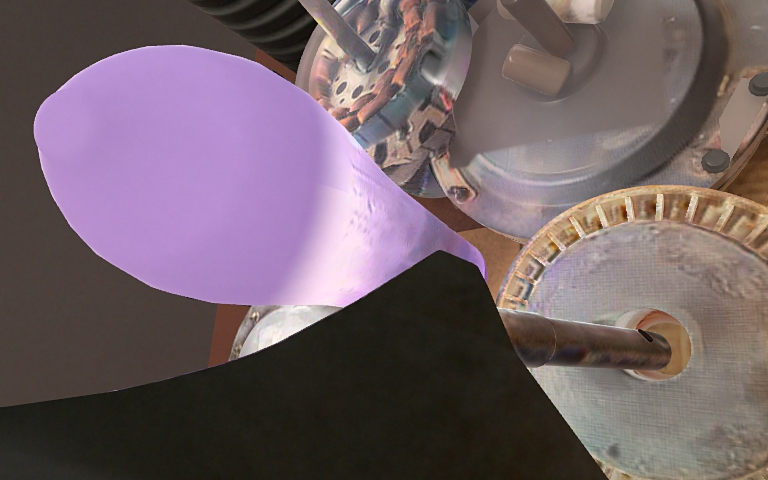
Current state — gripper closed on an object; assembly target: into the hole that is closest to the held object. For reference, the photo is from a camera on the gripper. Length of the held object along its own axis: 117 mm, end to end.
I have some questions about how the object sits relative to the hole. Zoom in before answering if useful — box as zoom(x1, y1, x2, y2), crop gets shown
zoom(560, 270, 720, 430)
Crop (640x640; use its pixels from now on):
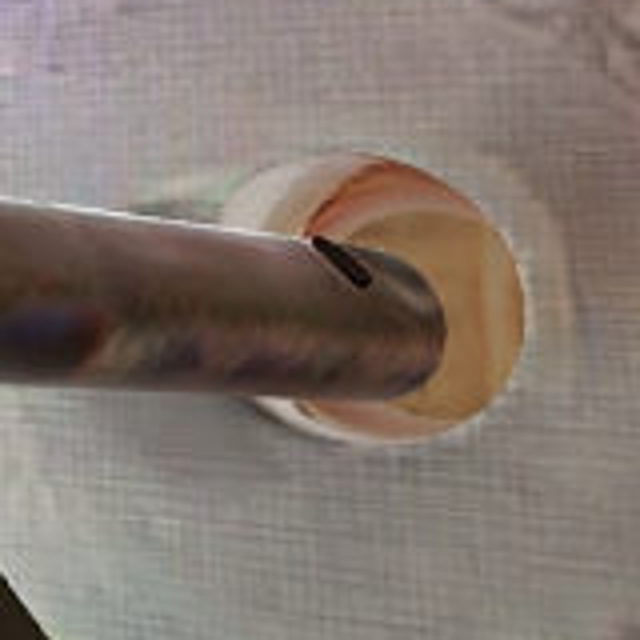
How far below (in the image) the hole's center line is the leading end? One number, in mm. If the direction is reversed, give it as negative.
2.7
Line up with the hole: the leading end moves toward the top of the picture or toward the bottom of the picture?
Up
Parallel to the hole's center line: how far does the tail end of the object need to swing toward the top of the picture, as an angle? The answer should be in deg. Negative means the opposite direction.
-2
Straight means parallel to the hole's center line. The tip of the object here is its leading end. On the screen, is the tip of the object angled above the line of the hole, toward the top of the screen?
No
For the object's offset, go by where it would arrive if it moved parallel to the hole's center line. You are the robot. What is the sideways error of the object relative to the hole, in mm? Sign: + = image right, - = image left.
+1.3 mm
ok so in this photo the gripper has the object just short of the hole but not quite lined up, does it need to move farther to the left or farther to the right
farther to the left
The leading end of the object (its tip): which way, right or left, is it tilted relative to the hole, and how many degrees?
Right, 19°
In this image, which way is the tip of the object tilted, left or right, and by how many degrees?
Right, 19 degrees
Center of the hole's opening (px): (352, 296)
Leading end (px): (366, 323)
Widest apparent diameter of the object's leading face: 167 px
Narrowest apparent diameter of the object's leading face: 148 px
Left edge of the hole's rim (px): (195, 298)
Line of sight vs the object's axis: 25°
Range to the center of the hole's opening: 20.3 cm
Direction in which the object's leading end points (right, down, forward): [0.82, 0.18, 0.55]
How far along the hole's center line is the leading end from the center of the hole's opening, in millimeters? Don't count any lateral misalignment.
Can't tell exactly from nearly end-on: about 0 to 9 mm. A look from the side would help.
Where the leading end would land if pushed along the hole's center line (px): (373, 324)
